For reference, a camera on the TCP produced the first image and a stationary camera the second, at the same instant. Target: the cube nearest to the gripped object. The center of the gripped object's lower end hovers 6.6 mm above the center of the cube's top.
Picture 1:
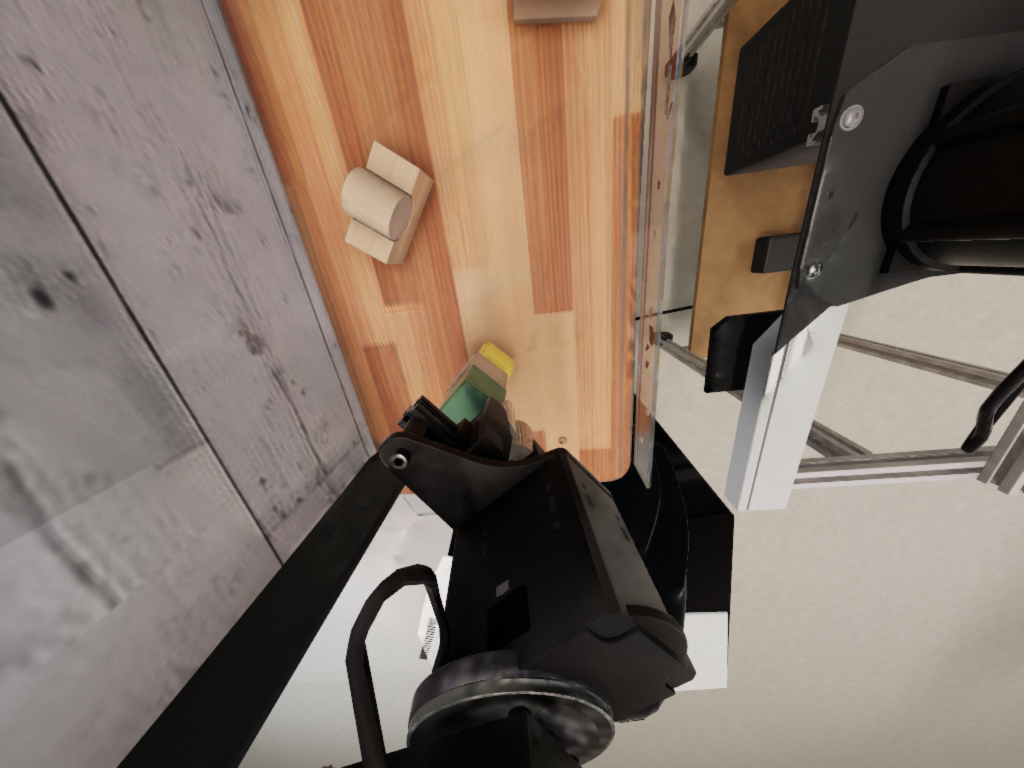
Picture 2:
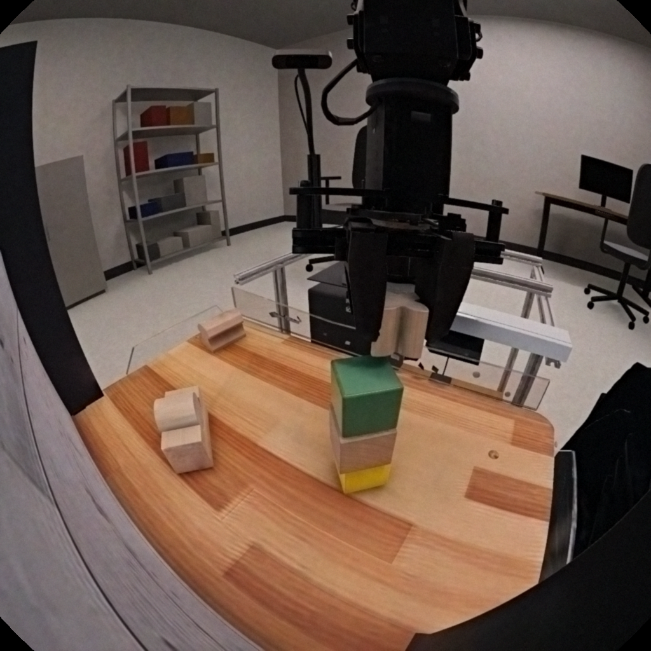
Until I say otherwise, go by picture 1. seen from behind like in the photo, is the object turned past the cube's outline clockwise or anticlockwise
clockwise
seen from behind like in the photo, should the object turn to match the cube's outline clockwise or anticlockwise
anticlockwise
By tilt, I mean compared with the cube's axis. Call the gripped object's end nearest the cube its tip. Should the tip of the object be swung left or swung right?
It should be swung right.
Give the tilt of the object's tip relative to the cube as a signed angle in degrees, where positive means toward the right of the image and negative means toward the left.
-3°
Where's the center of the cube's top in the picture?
[469, 412]
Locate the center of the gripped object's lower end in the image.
[502, 425]
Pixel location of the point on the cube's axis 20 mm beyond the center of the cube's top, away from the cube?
[463, 430]
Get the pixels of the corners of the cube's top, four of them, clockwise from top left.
[464, 379], [504, 410], [474, 442], [435, 414]
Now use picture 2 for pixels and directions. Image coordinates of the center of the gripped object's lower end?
[394, 345]
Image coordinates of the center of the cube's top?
[365, 372]
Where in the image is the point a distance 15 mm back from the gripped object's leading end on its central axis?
[398, 318]
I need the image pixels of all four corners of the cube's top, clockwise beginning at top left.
[330, 359], [384, 351], [405, 386], [342, 397]
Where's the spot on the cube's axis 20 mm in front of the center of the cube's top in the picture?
[367, 335]
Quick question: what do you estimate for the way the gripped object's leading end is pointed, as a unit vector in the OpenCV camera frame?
[0.00, 0.90, 0.44]
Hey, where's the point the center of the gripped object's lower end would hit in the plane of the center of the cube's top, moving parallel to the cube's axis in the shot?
[393, 356]
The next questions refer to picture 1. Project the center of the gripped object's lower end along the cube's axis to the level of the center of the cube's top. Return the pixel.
[503, 419]
